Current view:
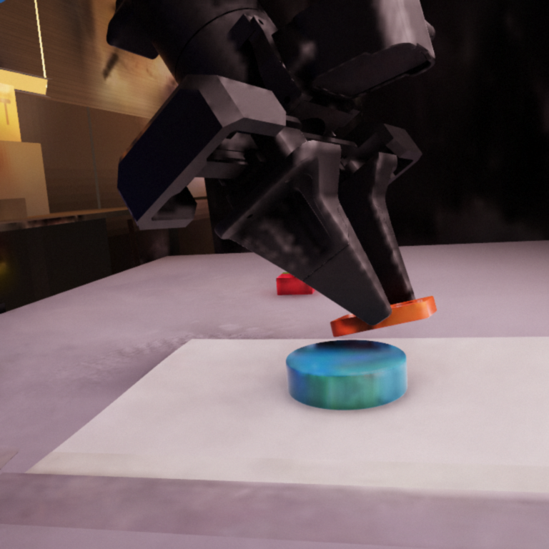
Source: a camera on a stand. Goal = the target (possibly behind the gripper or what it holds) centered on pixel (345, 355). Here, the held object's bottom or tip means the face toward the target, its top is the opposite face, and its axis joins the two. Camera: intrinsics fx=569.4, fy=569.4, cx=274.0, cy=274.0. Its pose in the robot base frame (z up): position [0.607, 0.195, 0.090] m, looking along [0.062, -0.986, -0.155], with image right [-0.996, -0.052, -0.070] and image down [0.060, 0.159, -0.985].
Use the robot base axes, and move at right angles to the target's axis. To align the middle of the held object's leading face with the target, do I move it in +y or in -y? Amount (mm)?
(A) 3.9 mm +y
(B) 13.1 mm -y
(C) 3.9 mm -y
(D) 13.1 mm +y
D
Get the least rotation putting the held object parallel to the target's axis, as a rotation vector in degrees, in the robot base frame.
[-10, -11, 0]
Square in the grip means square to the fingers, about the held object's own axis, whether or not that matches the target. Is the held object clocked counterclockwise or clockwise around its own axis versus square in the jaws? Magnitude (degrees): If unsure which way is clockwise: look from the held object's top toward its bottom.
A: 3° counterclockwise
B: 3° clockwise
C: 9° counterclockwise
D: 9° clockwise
C
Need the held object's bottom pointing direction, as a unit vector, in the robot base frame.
[-0.19, 0.18, -0.97]
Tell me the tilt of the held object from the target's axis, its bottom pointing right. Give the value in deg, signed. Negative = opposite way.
12
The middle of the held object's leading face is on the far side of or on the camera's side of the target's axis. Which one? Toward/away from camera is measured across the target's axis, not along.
far side
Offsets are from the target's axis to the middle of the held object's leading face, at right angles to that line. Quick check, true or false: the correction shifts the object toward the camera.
True
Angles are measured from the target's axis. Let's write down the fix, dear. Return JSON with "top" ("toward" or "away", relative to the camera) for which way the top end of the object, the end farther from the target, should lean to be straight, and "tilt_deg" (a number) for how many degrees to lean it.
{"top": "toward", "tilt_deg": 9}
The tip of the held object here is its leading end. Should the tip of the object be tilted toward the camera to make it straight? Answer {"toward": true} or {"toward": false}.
{"toward": false}
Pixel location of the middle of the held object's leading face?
[385, 324]
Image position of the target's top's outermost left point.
[285, 357]
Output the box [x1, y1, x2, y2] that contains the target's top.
[286, 339, 406, 376]
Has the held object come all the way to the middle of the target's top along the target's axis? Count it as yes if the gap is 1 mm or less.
no
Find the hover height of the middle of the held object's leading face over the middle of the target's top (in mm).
9.7
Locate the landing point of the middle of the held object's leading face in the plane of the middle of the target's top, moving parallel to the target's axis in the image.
[386, 344]
